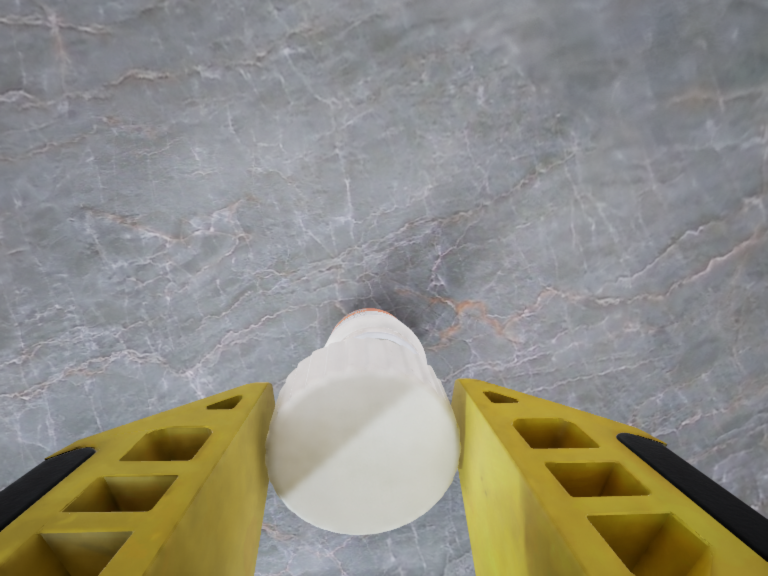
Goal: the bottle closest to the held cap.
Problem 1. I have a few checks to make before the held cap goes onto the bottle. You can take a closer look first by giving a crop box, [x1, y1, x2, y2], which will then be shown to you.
[260, 286, 550, 576]
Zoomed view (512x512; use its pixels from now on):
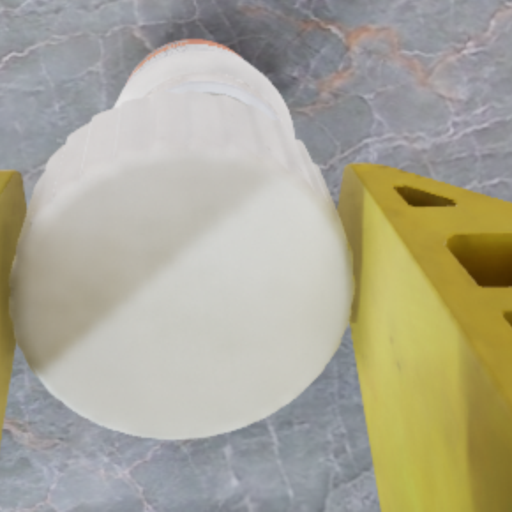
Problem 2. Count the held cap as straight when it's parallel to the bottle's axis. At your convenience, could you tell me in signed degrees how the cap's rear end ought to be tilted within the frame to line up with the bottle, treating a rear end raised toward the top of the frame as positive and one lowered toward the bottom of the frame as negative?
+15°
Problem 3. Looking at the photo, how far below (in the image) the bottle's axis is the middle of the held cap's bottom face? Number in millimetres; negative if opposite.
-2
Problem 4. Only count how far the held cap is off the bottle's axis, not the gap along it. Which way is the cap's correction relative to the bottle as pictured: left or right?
Right
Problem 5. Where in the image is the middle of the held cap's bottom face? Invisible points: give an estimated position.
[181, 231]
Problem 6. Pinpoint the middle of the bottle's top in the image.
[205, 170]
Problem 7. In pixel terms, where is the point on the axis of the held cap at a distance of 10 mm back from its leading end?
[183, 277]
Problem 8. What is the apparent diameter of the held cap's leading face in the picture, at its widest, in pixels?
303 px
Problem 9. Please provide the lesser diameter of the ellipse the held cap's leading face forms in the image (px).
265 px
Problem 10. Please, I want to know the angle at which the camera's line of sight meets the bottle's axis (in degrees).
14°
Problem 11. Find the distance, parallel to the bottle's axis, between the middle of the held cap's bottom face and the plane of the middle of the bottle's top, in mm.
Can't tell exactly when looking along the axis: roughly 33 to 49 mm. A look from the side would help.
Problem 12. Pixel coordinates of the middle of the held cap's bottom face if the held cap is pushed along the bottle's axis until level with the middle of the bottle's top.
[180, 162]
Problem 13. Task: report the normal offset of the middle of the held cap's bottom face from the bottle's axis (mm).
5 mm
